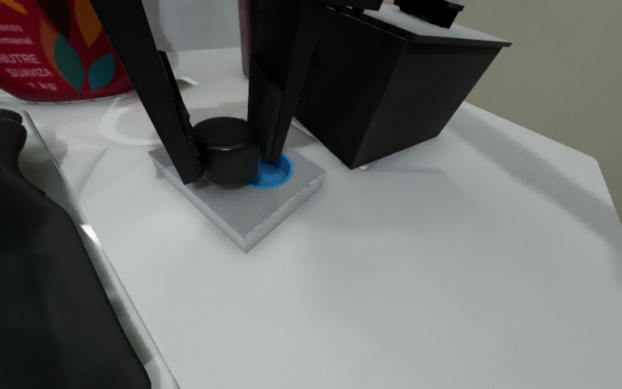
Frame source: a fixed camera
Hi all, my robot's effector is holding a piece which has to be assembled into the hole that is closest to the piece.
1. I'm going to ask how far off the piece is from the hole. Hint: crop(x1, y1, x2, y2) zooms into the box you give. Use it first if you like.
crop(130, 70, 330, 270)
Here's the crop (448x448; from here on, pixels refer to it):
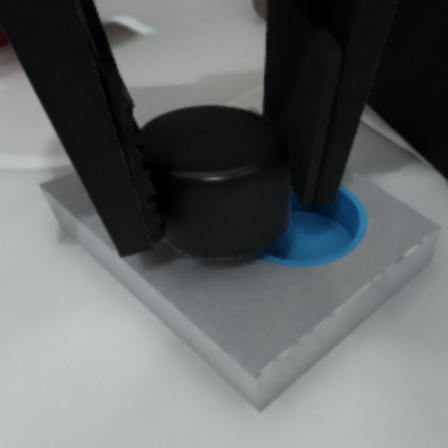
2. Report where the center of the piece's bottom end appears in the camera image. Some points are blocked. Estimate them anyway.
(225, 215)
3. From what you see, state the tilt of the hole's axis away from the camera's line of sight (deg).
48 deg
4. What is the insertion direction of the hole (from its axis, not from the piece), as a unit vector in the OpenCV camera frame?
[-0.17, 0.65, 0.74]
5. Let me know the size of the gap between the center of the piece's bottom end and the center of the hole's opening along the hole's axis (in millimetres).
7.4 mm
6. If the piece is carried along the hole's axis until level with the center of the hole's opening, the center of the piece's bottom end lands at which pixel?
(228, 235)
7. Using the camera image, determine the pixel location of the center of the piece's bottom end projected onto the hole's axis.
(299, 196)
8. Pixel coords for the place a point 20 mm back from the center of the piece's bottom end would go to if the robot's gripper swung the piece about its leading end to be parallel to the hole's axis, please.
(216, 151)
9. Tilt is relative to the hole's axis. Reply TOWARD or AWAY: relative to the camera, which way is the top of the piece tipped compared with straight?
AWAY
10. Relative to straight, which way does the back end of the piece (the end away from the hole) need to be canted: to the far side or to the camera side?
Camera side
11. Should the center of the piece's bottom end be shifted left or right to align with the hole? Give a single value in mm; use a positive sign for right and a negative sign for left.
+19.7
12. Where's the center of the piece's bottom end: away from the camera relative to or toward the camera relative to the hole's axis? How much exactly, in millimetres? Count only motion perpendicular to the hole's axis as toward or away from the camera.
Toward, 7.4 mm
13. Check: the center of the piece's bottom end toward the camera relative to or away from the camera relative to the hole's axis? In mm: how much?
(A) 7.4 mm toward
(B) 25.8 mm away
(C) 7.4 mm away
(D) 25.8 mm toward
A
